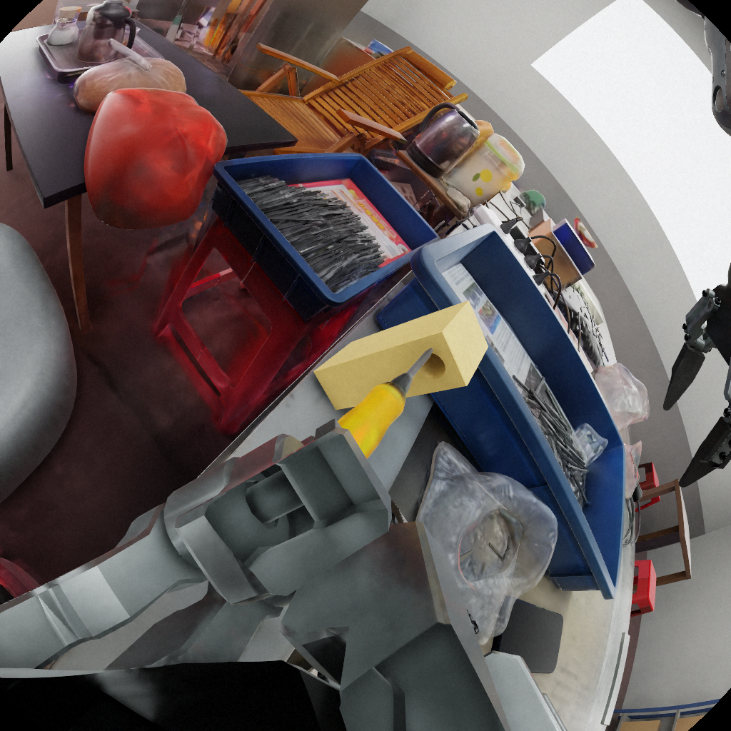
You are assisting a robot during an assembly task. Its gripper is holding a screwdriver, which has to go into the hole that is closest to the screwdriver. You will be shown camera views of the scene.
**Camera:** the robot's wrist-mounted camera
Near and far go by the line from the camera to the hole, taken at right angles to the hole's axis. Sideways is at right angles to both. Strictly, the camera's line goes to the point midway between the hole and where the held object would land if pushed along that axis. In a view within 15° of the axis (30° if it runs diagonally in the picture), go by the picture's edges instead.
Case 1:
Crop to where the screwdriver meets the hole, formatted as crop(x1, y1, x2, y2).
crop(390, 300, 500, 410)
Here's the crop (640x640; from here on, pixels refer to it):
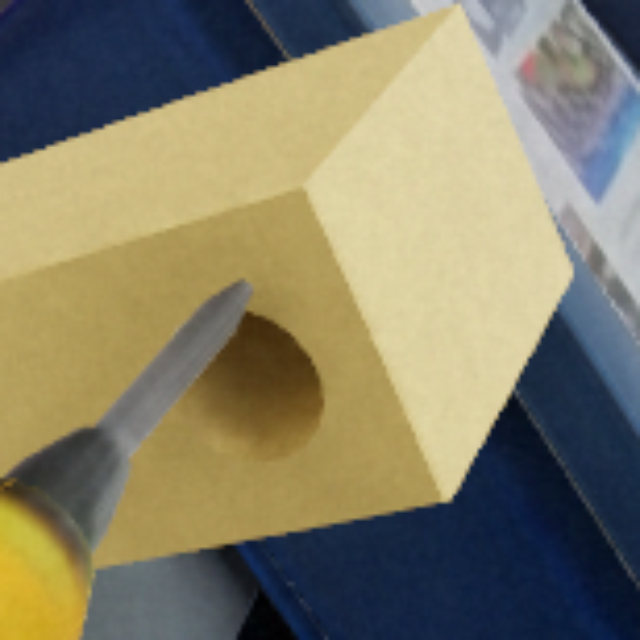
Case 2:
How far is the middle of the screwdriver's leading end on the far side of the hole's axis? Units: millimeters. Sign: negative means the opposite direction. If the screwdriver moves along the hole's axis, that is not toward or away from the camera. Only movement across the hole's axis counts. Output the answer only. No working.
-10.3
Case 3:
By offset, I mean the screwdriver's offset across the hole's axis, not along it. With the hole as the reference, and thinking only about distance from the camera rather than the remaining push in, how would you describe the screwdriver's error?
Closer to the camera than the target
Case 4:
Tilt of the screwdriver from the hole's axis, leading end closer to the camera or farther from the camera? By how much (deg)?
Closer, 1°
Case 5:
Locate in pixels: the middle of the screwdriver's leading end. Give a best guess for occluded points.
(243, 288)
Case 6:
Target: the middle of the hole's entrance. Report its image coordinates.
(242, 386)
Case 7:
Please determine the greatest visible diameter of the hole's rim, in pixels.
173 px
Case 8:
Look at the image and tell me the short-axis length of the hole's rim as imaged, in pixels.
137 px
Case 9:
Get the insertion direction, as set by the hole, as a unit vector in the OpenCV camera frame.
[0.52, -0.48, 0.71]
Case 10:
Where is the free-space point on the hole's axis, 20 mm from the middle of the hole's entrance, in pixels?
(143, 511)
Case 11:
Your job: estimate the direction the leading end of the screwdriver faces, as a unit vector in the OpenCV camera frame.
[0.53, -0.48, 0.70]
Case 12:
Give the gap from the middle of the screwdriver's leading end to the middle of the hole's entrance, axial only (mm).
3.4 mm
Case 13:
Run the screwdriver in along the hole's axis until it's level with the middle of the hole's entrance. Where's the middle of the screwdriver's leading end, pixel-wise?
(259, 269)
